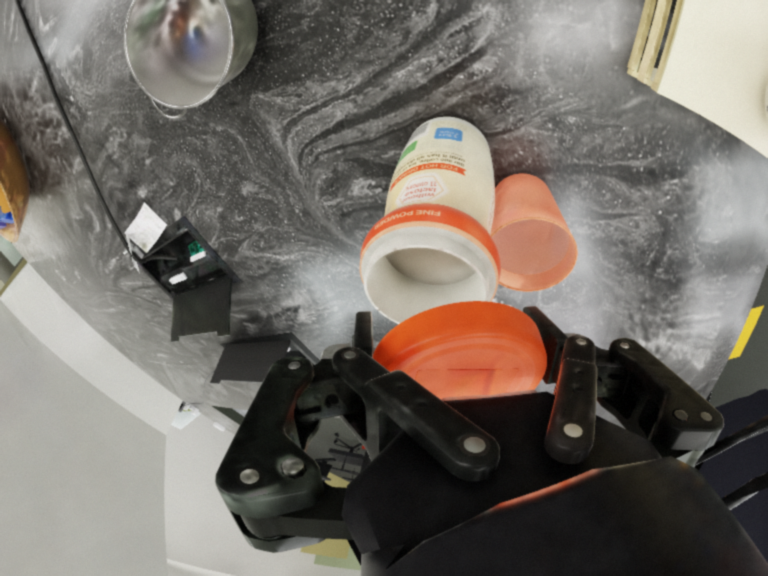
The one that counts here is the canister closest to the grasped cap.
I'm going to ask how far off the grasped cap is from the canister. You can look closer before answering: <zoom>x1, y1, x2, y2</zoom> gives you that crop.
<zoom>320, 210, 670, 560</zoom>
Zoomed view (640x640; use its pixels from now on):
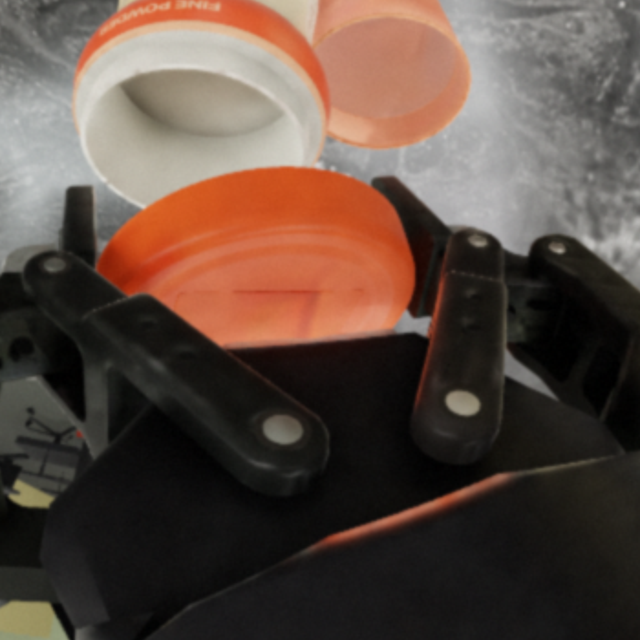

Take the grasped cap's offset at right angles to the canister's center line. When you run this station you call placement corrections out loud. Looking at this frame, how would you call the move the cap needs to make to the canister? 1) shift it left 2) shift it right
1

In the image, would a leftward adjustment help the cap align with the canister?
Yes
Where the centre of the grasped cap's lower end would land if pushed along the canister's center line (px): x=263, y=158

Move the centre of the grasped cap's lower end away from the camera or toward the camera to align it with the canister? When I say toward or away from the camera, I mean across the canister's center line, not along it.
Away
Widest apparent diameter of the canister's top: 230 px
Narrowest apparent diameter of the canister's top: 153 px
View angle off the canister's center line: 48°
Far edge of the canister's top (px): x=186, y=221
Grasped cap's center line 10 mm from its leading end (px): x=258, y=313
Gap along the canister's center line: 38 mm
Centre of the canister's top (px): x=192, y=153
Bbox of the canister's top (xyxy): [81, 63, 309, 223]
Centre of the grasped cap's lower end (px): x=251, y=277
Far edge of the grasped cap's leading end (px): x=235, y=354

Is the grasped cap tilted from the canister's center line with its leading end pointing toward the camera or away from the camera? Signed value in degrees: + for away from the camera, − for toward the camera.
5

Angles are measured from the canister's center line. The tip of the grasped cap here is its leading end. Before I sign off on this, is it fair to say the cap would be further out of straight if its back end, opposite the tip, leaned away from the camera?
No
